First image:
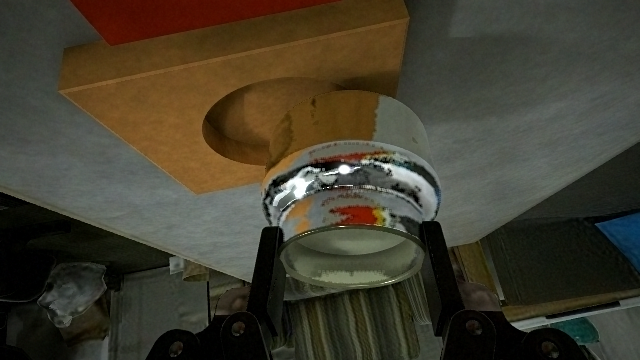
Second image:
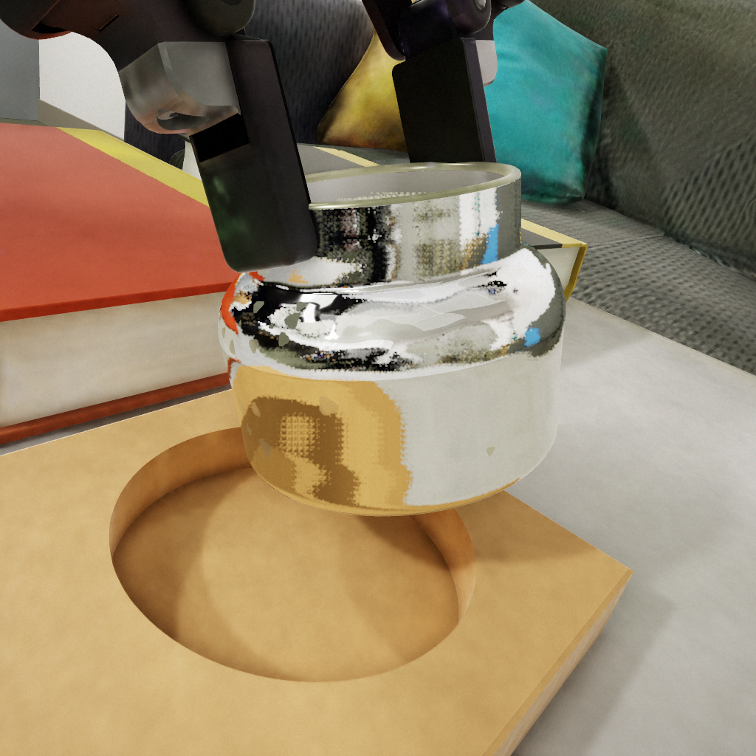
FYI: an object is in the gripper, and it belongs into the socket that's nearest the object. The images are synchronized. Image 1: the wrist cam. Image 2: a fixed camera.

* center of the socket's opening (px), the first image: x=285, y=130
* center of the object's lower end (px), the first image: x=347, y=147
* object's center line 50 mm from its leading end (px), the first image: x=350, y=235
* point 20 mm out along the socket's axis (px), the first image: x=290, y=163
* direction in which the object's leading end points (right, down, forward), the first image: [0.02, -0.80, 0.60]
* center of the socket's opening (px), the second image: x=302, y=523
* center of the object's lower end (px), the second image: x=400, y=430
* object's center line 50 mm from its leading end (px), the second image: x=383, y=236
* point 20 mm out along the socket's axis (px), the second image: x=317, y=454
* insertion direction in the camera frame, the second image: [-0.21, 0.87, 0.44]
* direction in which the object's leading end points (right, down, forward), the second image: [0.09, 0.91, 0.40]
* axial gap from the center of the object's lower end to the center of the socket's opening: 16.8 mm
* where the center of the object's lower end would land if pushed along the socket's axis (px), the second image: x=385, y=482
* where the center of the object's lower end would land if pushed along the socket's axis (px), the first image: x=341, y=120

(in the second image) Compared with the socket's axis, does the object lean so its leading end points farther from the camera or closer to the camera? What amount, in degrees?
closer, 1 deg

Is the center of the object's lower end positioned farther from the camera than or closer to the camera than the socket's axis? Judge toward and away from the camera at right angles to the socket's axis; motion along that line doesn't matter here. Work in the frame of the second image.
farther

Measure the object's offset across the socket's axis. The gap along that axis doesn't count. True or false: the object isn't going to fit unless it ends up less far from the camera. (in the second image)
True

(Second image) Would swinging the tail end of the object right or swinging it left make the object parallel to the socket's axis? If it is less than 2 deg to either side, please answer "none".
right

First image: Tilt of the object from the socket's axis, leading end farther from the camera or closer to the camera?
farther

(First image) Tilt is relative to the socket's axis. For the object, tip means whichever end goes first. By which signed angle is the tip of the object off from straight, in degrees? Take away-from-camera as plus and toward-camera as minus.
+15°
